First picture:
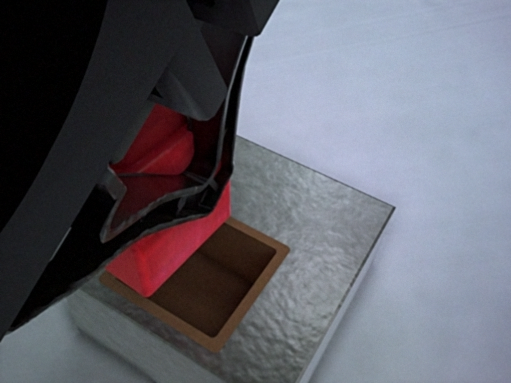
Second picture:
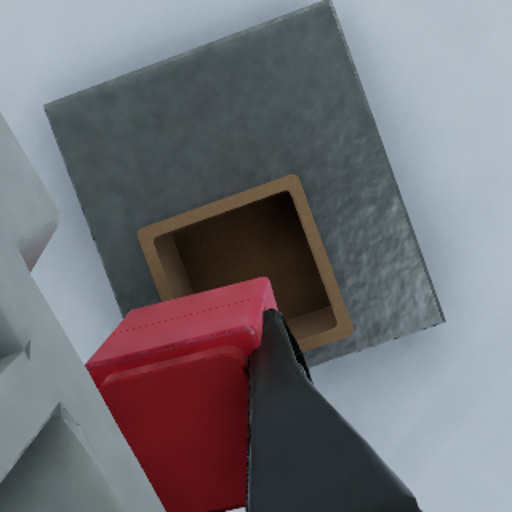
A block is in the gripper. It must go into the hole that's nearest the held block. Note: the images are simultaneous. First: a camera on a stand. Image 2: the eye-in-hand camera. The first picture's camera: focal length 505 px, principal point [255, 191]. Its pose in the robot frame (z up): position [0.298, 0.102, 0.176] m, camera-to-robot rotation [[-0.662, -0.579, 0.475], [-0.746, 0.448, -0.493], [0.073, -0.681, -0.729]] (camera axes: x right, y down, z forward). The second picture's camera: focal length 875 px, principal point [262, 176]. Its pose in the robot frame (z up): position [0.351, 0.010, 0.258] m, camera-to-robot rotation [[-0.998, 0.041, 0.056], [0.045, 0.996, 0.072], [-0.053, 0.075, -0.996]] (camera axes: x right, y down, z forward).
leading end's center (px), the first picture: [145, 223]
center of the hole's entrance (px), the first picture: [198, 263]
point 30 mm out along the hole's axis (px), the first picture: [197, 195]
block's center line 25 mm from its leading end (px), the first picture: [130, 150]
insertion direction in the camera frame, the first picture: [-0.07, 0.68, 0.73]
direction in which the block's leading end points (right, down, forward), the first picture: [-0.03, 0.68, 0.73]
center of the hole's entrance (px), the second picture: [245, 282]
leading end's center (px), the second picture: [217, 363]
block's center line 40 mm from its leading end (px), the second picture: [186, 439]
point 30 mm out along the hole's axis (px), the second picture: [234, 310]
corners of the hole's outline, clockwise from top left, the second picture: [151, 238], [288, 189], [338, 326], [202, 373]
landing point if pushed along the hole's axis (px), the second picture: [227, 334]
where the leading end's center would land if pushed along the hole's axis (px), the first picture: [152, 275]
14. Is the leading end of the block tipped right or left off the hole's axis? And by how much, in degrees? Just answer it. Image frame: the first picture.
right, 3°
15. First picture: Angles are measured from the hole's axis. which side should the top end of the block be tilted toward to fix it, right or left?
right
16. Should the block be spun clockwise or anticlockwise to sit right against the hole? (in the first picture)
anticlockwise
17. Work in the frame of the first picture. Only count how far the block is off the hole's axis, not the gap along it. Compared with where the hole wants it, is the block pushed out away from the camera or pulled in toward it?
Pulled in
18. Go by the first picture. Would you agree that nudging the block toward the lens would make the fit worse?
Yes
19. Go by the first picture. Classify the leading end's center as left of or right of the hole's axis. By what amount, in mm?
left, 13 mm
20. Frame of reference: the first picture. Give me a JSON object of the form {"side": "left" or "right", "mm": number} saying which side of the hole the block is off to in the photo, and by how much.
{"side": "left", "mm": 13}
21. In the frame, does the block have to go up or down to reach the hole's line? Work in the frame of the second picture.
It has to go up in the frame.
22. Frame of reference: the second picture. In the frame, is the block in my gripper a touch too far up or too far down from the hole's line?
down
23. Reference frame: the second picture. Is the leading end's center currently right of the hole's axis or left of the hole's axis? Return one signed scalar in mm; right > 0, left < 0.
-4
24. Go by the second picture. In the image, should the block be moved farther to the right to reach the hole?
Yes
